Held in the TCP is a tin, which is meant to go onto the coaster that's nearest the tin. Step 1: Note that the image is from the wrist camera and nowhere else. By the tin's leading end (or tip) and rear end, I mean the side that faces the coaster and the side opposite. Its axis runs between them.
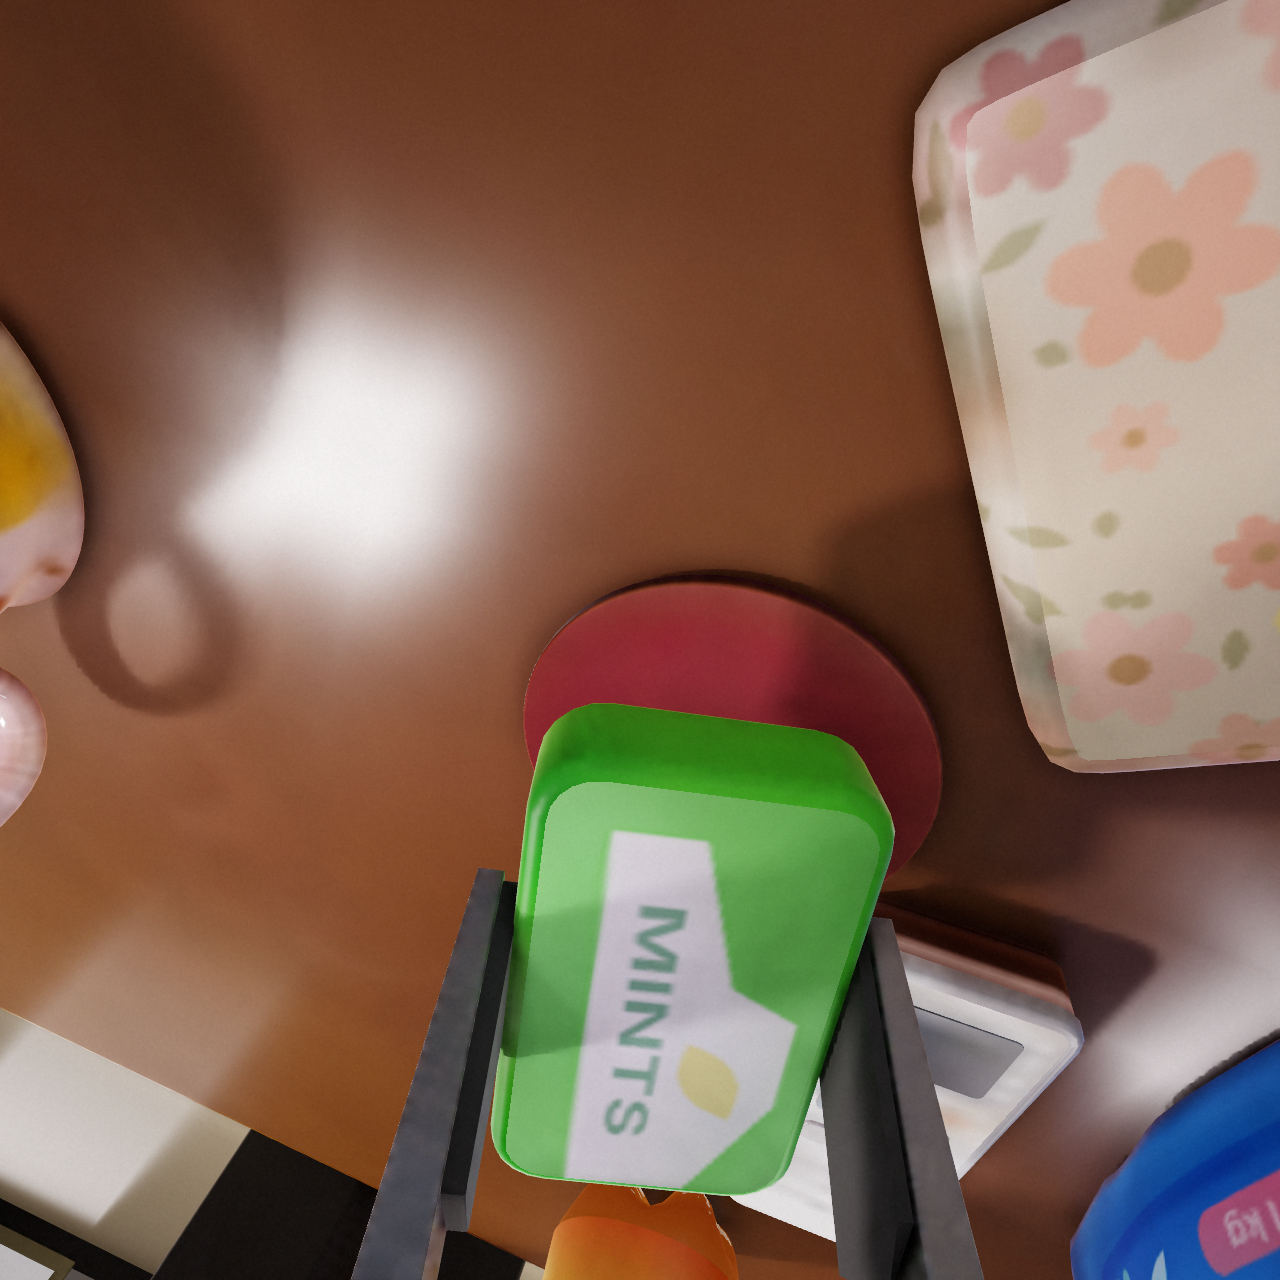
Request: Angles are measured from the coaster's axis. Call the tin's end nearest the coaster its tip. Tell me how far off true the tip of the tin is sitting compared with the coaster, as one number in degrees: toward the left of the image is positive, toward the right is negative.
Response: 13.9°
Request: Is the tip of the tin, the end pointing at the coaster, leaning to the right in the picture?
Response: No
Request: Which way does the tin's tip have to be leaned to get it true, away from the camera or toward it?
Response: Toward
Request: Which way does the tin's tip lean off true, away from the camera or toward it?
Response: Away
